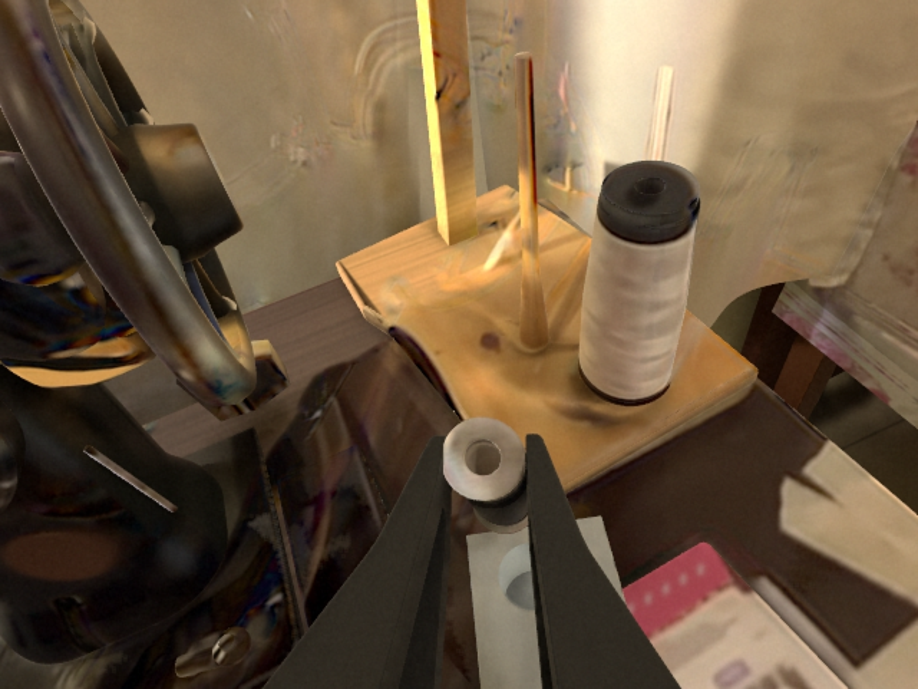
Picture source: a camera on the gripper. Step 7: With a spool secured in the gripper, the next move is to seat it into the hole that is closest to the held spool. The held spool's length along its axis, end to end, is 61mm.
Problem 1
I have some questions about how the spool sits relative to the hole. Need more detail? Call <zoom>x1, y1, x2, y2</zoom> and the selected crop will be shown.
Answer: <zoom>300, 209, 780, 689</zoom>
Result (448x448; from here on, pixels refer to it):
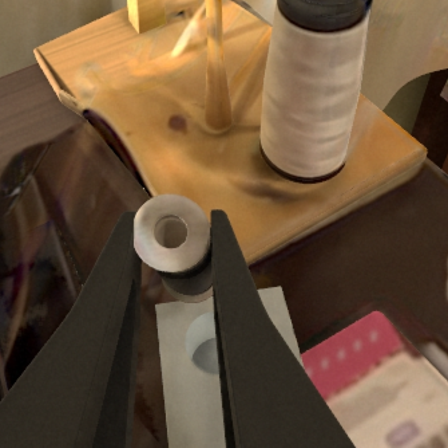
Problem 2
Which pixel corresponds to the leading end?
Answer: (191, 272)
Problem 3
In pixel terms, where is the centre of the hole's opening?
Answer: (217, 341)
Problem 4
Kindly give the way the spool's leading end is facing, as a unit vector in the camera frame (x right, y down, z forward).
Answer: [0.16, 0.40, 0.90]
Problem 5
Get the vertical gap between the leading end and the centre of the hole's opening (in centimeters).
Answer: 3.53
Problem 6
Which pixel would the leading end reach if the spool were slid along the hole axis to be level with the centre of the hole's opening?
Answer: (199, 317)
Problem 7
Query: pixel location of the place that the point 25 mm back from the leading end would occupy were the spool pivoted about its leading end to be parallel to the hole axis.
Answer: (184, 232)
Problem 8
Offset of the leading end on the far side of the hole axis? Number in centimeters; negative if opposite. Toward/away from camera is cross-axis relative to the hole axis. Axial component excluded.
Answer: 1.00
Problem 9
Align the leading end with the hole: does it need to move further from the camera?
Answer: No
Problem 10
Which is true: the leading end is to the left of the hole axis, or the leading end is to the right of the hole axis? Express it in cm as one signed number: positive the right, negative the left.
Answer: -0.53
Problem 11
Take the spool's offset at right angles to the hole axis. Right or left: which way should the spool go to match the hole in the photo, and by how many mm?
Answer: Right, 5.3 mm
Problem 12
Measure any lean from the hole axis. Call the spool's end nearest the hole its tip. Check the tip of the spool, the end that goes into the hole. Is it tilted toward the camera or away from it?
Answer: Away from it
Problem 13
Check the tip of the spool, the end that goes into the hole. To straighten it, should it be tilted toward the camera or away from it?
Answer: Toward the camera
